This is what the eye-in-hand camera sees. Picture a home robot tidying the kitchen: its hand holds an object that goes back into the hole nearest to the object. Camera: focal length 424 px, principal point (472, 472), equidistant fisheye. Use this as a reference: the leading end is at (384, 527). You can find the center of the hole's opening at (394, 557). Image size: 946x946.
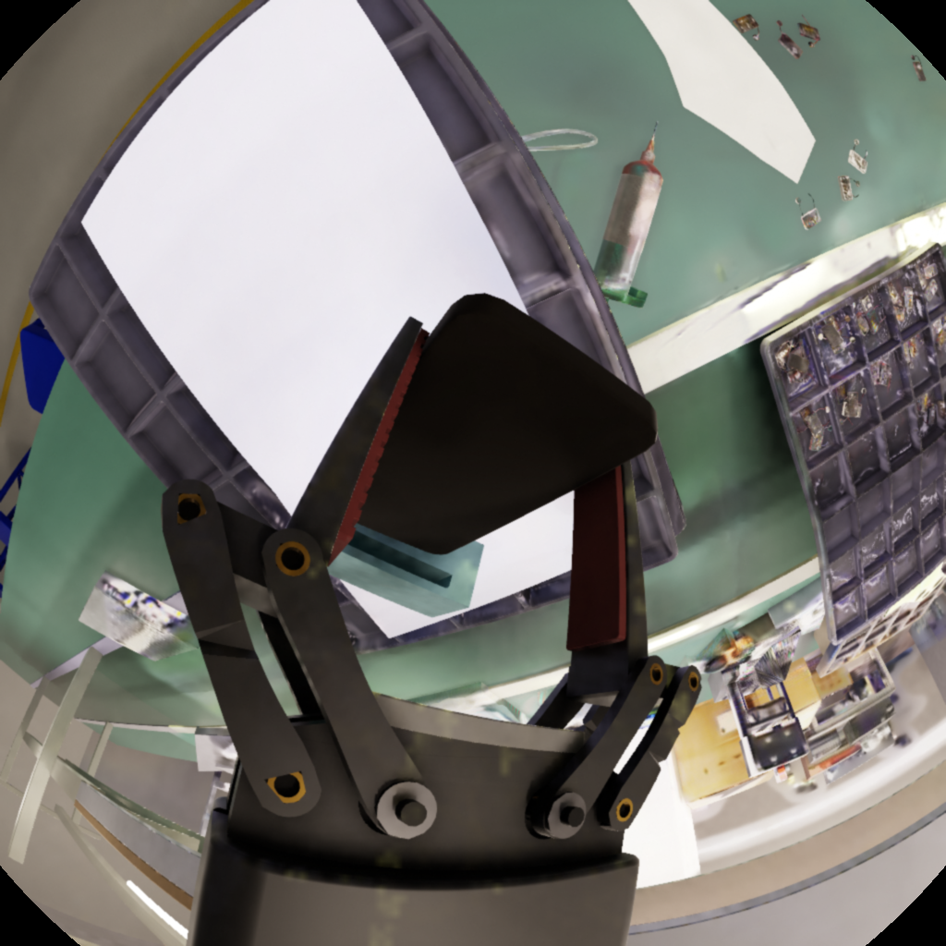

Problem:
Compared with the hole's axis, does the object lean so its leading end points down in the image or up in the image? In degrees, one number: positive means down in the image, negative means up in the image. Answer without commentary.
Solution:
-1.5
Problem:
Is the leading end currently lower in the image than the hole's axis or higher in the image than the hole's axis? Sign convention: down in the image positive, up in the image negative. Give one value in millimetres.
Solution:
-12.4
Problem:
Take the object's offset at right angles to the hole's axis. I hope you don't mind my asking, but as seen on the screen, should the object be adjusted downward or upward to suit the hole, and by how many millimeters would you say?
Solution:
Downward, 12.4 mm
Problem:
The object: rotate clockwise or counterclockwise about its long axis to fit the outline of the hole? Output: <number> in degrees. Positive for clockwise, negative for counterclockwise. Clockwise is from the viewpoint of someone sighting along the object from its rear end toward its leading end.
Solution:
3.1
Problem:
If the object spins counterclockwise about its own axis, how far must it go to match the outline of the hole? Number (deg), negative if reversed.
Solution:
-3.1
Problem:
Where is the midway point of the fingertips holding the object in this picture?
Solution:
(514, 393)
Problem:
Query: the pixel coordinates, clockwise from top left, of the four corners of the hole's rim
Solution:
(339, 522), (452, 574), (448, 589), (332, 537)
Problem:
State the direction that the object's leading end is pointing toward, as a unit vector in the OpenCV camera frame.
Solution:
[-0.50, 0.38, 0.78]
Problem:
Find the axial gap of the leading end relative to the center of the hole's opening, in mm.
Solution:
11.2 mm
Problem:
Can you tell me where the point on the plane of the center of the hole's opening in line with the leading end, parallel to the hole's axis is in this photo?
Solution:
(377, 533)
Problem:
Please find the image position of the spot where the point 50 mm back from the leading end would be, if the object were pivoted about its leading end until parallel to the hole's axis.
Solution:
(420, 495)
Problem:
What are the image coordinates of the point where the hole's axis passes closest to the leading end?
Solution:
(402, 552)
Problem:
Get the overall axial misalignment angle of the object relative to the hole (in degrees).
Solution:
1.5 deg
